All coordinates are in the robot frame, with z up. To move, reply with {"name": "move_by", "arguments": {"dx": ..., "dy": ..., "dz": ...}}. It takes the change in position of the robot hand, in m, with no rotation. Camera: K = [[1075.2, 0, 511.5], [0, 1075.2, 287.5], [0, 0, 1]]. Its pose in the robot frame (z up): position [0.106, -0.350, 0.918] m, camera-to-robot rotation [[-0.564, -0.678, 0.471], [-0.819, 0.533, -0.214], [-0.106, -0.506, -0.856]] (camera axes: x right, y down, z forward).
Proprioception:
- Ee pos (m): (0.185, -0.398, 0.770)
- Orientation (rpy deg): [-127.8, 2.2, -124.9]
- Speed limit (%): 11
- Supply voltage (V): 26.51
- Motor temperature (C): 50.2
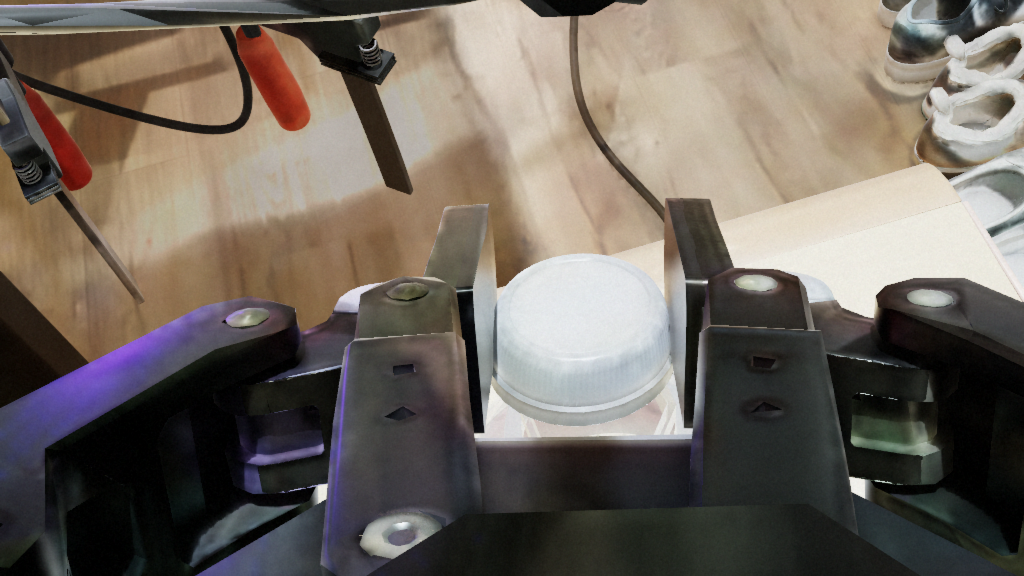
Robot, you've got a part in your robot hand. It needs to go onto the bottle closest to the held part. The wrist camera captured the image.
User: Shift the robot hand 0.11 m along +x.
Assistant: {"name": "move_by", "arguments": {"dx": 0.110, "dy": 0.000, "dz": 0.000}}

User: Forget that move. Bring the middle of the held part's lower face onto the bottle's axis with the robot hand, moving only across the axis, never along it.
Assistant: {"name": "move_by", "arguments": {"dx": -0.006, "dy": 0.002, "dz": 0.000}}
